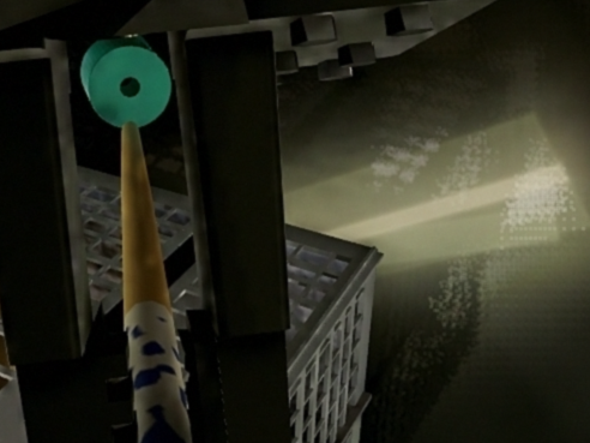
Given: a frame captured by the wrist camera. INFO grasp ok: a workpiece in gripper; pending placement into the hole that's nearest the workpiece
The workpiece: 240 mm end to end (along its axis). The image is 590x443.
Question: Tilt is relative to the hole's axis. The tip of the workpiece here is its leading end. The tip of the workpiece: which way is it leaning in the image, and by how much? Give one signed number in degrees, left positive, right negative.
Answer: -5°

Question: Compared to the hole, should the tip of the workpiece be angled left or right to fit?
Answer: Left.

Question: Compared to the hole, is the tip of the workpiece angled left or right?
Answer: Right.

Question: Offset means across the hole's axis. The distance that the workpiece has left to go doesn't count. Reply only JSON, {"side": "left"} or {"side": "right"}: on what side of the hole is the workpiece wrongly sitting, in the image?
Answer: {"side": "left"}

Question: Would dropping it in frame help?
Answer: No

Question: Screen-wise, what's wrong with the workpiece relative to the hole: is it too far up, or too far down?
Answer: It's too far down on the screen.

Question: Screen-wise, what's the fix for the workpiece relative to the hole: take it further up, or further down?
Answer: Take it further up on the screen.
